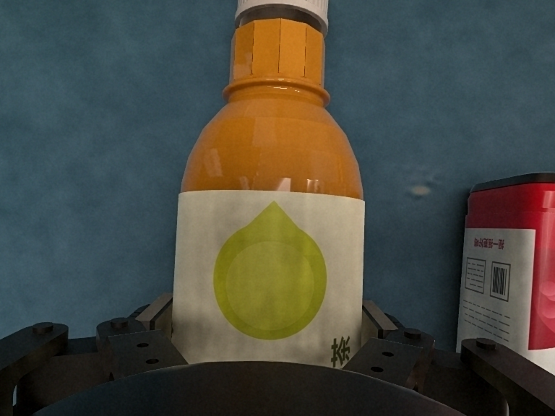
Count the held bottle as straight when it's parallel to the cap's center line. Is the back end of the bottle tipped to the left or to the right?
right
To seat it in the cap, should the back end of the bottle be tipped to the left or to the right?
left
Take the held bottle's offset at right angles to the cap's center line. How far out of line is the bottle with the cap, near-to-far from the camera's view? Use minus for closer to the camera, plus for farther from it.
-25 mm
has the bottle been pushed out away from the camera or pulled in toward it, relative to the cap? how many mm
pulled in toward the camera, 25 mm
